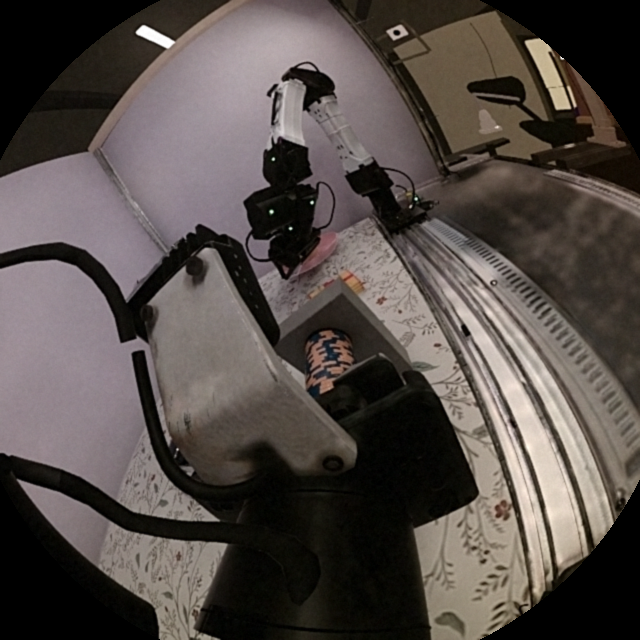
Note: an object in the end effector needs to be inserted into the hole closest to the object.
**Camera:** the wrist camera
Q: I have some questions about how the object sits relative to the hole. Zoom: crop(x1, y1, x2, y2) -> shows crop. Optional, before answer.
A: crop(260, 310, 370, 420)
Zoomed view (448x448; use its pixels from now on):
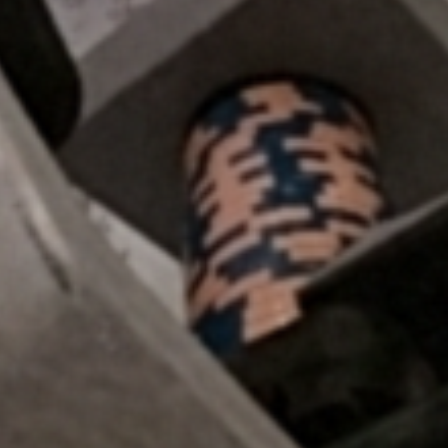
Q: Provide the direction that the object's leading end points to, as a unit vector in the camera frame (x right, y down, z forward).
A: [-0.06, -0.44, 0.90]
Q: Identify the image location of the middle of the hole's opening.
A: [280, 149]
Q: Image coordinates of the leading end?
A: [280, 168]
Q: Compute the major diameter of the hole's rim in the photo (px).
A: 196 px
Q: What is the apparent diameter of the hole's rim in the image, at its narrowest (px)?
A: 147 px
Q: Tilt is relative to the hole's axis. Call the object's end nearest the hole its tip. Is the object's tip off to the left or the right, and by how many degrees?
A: The left, 4°
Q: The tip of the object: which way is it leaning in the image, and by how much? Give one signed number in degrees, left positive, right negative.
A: 4°
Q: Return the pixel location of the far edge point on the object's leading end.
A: [283, 245]
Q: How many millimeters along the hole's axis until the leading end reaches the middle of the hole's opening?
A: 6.0 mm
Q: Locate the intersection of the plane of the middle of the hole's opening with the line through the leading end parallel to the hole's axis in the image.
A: [280, 149]
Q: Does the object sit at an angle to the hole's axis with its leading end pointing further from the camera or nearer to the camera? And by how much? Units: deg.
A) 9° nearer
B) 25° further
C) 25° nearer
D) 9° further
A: D
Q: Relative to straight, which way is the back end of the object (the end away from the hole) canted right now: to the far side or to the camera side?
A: Camera side
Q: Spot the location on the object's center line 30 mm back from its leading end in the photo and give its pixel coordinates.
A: [295, 260]
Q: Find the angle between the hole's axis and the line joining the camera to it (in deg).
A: 41°
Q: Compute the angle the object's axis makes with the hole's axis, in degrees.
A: 10°
